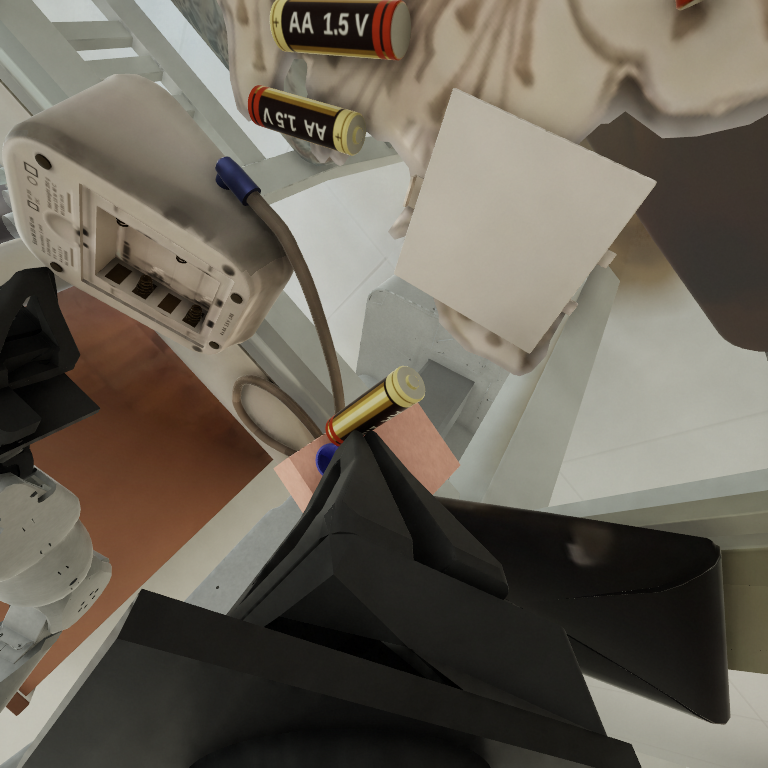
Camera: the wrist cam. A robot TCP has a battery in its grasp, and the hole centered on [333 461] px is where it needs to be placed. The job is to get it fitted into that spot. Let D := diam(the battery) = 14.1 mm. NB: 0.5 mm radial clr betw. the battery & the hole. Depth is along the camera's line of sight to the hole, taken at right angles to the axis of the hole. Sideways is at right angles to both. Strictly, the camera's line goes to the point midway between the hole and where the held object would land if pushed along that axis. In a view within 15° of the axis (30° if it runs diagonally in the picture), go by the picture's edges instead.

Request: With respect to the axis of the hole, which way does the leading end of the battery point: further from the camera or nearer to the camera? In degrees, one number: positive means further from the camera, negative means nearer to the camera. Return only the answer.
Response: -6.3
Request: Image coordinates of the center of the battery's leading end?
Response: (338, 432)
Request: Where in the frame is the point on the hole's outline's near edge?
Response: (320, 470)
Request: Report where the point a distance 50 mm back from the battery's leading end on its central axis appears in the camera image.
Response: (413, 381)
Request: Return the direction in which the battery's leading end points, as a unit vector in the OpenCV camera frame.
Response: [-0.60, 0.44, 0.66]
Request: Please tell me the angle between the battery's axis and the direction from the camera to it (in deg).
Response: 39.1°
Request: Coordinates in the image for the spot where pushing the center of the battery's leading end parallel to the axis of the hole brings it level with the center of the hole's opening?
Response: (325, 441)
